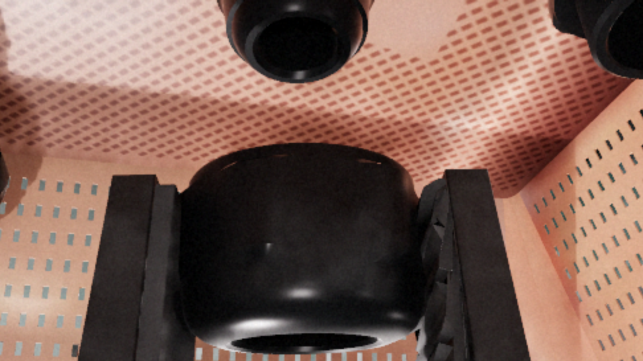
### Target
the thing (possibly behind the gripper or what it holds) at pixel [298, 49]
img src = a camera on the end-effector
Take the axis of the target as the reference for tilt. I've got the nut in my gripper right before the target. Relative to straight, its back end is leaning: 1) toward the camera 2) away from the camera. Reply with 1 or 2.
2
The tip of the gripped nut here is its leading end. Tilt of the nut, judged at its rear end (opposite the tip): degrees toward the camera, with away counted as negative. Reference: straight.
-8.9°
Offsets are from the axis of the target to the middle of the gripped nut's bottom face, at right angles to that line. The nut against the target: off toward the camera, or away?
away
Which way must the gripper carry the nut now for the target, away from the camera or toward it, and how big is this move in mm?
Toward the camera, 3.5 mm.
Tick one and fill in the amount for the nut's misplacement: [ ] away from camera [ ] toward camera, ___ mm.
Away from camera, 3.5 mm
